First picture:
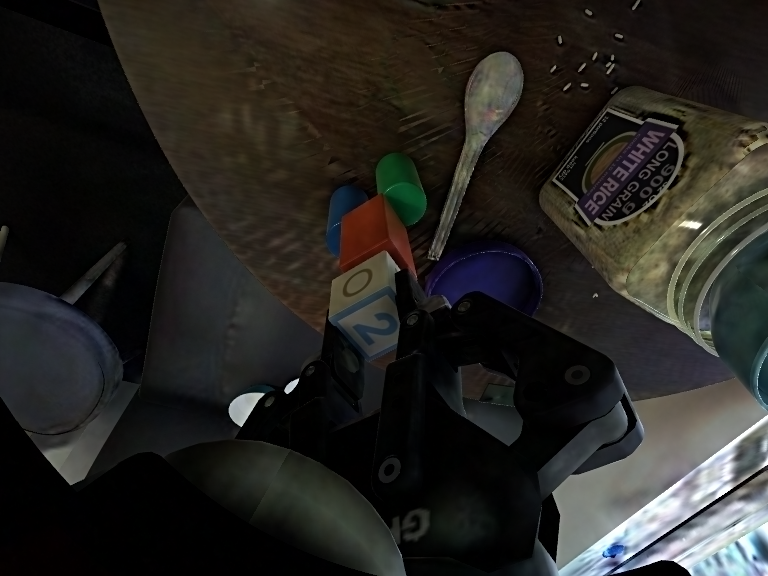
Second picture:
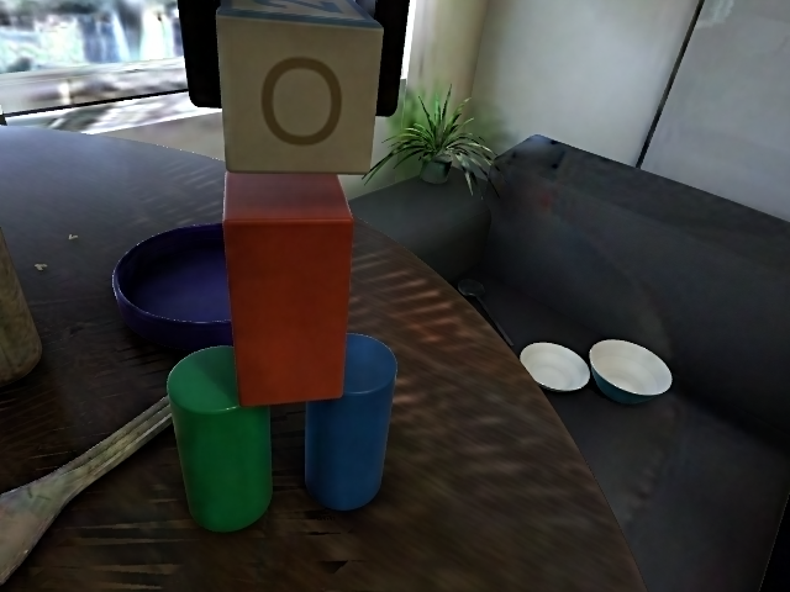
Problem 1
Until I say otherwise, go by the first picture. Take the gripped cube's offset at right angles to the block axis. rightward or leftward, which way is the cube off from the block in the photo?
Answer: leftward
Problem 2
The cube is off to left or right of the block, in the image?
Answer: Left
